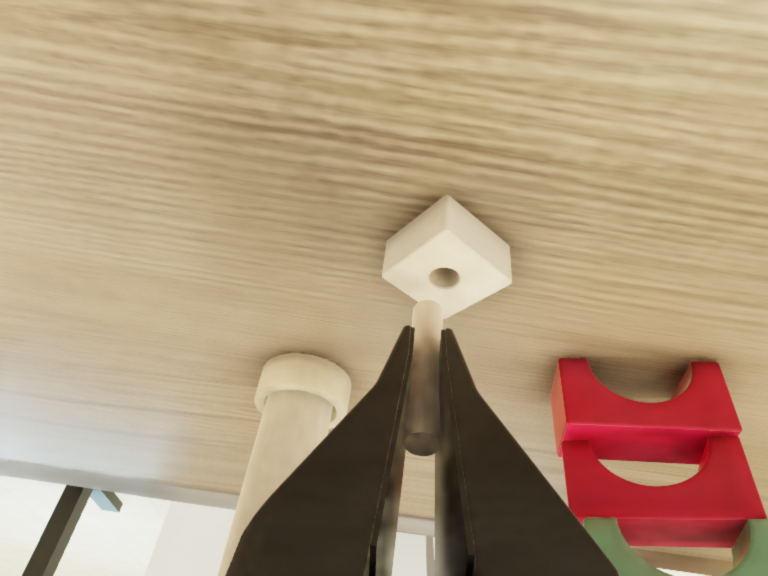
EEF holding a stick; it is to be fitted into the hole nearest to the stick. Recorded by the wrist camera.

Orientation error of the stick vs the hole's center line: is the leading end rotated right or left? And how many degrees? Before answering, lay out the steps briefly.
Leading end at (427, 310)
30 mm back along its center line: (424, 384)
If it were straight, that would be at (422, 397)
The difference has a component of 2.0 px right
At about 3.81 px/mm, that's 2.0 / 3.81 = 0.5 mm
Its back end leans asin(0.5 / 30) = 1° that way, so its leading end points left
Answer: 1 degree left
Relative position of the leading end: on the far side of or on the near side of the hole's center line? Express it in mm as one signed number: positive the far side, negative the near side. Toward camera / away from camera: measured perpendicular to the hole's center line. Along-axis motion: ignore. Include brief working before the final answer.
Leading end at (427, 310), hole at (444, 279)
Gap along the axis ≈ 10.0 mm
Pushed straight in, it lands at (429, 286)
Its miss has a component of 7.5 px to the far side
Scale that way ≈ 2.15 px/mm
Offset = 7.5 / 2.15 = 3.5 mm
Answer: 3.5
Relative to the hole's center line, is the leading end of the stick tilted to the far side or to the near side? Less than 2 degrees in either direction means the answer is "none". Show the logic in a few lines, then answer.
If it were straight, the stick would be seen about 51° from end-on
It's seen about 40° from end-on
Its back end leans 51 - 40 = 11° to the near side, so its leading end points to the far side
Answer: Far side
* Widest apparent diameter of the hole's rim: 31 px
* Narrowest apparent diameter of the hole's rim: 21 px
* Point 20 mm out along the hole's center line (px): (441, 330)
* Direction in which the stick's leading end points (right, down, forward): [0.09, -0.61, 0.79]
